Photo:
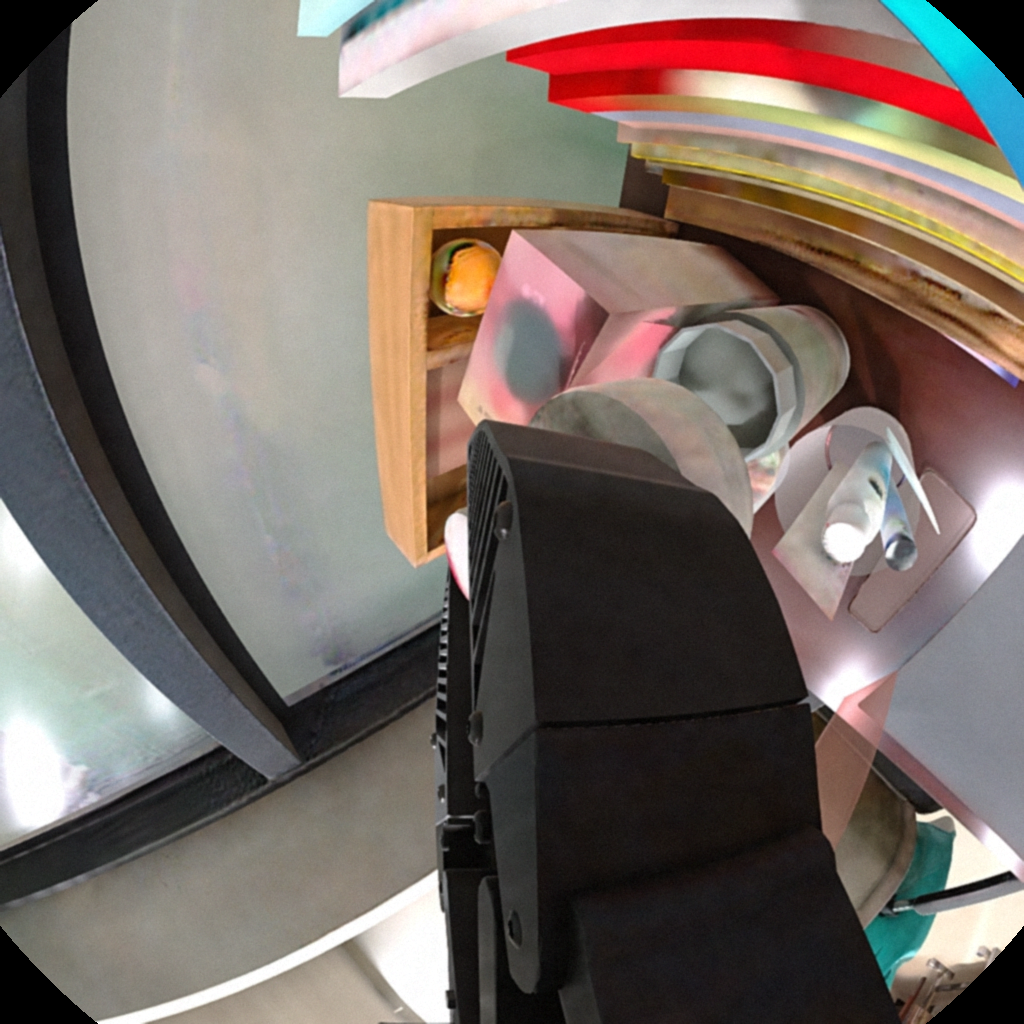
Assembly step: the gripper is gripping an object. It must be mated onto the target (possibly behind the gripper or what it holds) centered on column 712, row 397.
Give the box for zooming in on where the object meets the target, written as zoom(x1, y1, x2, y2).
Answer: zoom(340, 160, 890, 710)
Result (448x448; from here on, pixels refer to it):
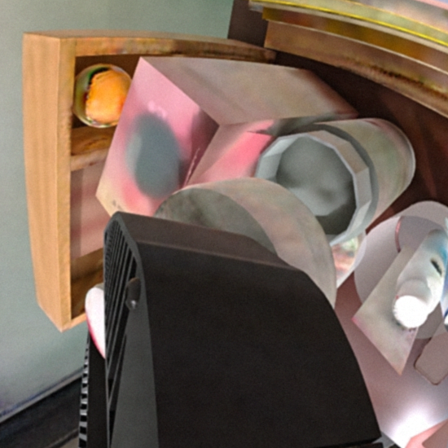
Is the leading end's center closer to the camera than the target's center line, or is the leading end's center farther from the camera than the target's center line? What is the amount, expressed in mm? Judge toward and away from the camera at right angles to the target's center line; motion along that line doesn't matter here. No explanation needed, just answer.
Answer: closer, 2.4 mm
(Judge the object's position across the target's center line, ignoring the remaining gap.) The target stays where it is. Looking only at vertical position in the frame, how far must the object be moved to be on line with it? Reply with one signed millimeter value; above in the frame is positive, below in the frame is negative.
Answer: +16.2 mm
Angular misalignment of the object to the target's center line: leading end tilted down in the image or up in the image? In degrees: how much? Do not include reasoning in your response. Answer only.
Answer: down, 8 degrees
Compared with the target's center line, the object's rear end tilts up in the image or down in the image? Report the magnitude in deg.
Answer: up, 8 degrees
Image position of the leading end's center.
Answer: (251, 272)
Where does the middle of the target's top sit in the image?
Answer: (303, 193)
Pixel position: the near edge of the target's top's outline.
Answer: (349, 164)
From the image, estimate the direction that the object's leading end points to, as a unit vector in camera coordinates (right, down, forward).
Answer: [0.81, -0.26, 0.53]
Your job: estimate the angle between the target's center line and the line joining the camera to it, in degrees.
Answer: 29 degrees
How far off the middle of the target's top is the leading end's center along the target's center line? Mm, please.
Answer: 60.6 mm
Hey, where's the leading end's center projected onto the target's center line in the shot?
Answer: (223, 231)
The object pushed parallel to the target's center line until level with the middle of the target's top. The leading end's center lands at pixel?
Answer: (324, 223)
